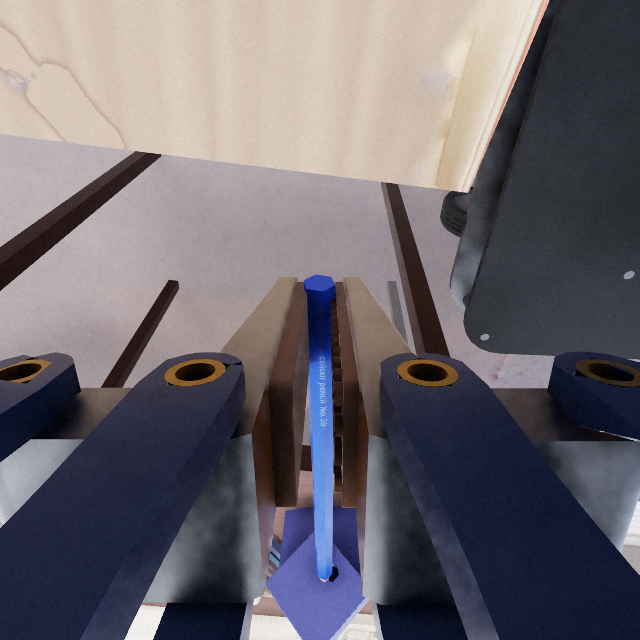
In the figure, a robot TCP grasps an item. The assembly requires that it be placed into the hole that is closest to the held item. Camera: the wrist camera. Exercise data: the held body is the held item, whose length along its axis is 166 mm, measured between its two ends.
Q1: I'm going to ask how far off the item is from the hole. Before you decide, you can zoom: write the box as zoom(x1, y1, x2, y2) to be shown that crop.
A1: zoom(280, 540, 380, 640)
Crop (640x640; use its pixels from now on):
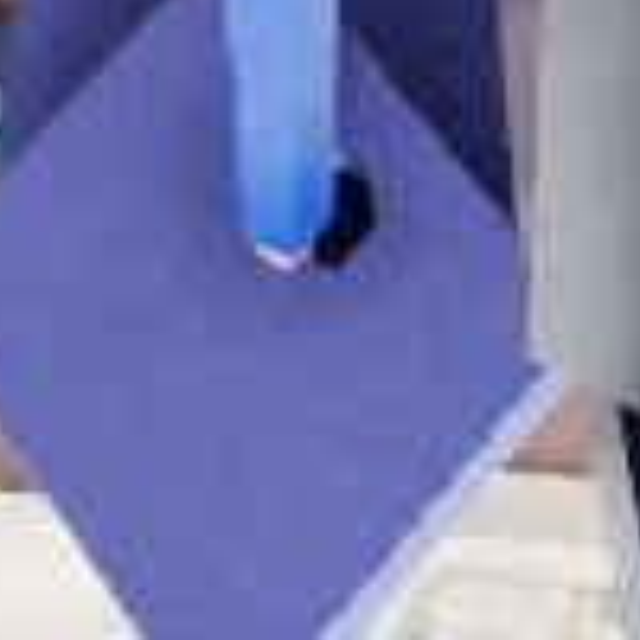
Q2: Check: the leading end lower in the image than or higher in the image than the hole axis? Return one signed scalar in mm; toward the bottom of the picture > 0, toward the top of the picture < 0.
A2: 4.2
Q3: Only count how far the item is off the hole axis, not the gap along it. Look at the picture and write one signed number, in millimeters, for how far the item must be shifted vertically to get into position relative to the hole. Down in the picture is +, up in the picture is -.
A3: -4.2 mm
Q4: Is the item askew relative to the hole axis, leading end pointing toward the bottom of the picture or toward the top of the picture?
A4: Down
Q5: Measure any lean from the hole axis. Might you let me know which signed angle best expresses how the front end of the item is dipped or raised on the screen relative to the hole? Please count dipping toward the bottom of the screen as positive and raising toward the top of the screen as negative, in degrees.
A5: +15°
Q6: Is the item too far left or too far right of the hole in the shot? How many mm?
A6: Left, 2.7 mm
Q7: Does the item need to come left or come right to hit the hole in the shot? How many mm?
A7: Right, 2.7 mm
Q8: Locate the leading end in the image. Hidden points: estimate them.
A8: (284, 267)
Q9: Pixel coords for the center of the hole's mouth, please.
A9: (322, 202)
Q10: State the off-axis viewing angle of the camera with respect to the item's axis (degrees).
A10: 20
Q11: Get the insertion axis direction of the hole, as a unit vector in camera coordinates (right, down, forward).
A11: [0.15, 0.61, 0.78]
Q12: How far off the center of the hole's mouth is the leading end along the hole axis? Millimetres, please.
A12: Unclear from nearly end-on: roughly 0 to 19 mm. A side view would settle it.
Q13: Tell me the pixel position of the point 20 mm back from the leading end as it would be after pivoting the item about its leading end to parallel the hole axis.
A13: (243, 240)
